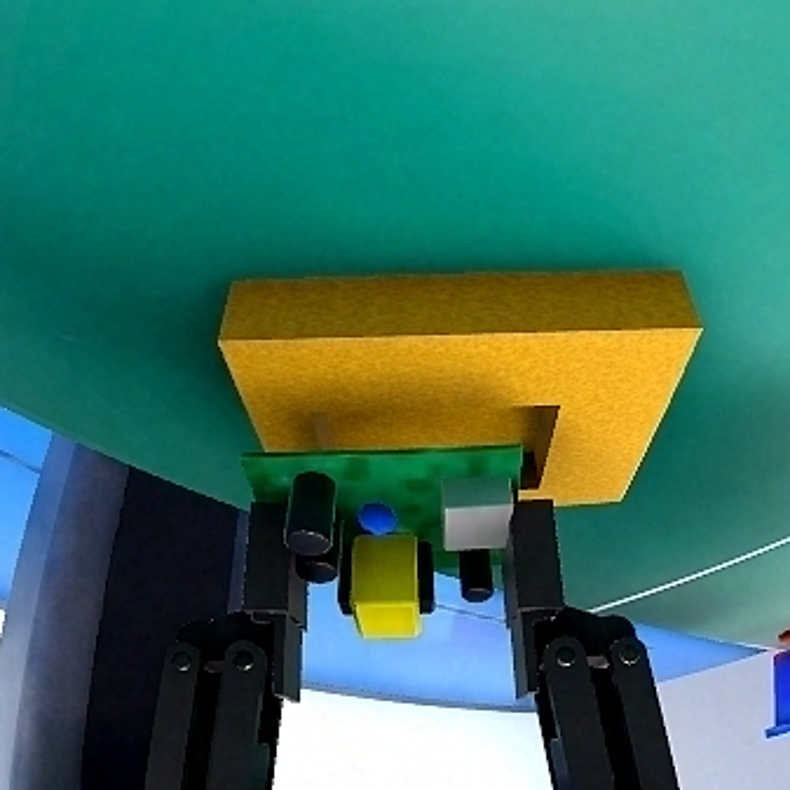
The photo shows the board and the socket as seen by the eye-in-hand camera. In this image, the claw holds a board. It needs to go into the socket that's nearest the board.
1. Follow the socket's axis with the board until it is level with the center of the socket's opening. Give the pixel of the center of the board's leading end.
[388, 430]

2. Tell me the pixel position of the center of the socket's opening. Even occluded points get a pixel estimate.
[436, 456]

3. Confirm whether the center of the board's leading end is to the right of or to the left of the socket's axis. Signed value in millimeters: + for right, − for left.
-9.9

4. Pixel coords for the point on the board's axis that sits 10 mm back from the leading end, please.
[387, 557]

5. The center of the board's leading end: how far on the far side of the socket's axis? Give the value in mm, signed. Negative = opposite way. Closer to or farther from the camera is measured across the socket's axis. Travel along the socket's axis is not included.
-10.5

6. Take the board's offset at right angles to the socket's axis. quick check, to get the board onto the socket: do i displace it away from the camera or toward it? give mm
away from the camera, 10.5 mm

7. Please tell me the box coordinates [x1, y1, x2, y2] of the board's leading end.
[241, 442, 522, 565]

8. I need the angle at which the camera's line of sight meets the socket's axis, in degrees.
61

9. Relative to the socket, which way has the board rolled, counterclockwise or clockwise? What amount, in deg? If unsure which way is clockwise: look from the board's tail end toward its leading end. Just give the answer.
0°

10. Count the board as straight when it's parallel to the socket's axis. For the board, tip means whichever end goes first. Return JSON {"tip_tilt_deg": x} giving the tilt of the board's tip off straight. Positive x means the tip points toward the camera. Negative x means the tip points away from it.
{"tip_tilt_deg": -13}

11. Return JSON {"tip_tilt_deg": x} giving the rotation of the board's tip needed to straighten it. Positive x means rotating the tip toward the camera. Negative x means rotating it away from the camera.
{"tip_tilt_deg": 13}

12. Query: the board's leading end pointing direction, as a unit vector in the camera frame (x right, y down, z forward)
[-0.06, -0.60, 0.80]

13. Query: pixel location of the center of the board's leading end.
[387, 513]

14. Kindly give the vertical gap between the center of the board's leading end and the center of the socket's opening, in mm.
18.3
